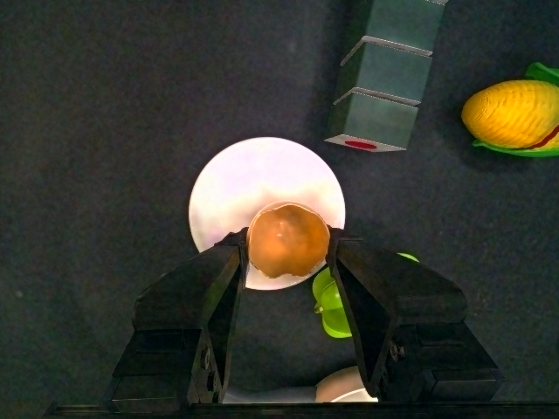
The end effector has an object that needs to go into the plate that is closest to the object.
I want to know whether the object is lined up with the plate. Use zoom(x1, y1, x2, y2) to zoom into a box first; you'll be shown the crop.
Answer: zoom(170, 30, 480, 340)
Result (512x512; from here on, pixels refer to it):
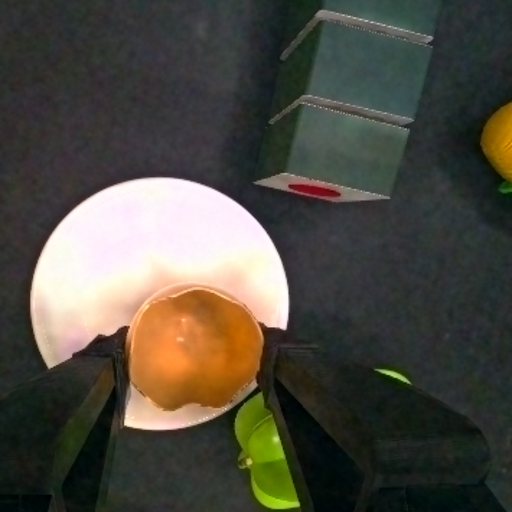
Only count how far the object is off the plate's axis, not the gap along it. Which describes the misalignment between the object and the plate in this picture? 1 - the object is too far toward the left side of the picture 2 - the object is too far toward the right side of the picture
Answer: 2
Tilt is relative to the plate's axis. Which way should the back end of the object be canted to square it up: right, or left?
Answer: It should be canted left.
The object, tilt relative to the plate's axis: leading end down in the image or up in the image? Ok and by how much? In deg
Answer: up, 11°
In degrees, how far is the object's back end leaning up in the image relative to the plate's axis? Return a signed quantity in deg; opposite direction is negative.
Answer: -11
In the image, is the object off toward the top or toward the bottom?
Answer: Bottom
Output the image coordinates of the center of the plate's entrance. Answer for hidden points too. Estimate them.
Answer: (161, 311)
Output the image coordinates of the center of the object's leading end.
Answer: (181, 316)
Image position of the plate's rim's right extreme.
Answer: (275, 309)
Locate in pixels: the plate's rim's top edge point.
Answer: (160, 191)
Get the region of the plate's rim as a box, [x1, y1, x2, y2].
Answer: [42, 193, 273, 418]
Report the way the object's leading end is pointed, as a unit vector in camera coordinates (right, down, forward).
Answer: [-0.16, -0.37, 0.92]
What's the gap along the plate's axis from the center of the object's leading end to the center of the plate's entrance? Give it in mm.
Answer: Unclear from nearly end-on: roughly 0 to 16 mm. A side view would help.
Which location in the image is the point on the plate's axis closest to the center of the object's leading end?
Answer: (161, 314)
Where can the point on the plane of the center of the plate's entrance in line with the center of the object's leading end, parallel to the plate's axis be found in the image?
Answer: (179, 313)
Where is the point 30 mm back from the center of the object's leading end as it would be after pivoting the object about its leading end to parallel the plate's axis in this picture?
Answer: (189, 340)
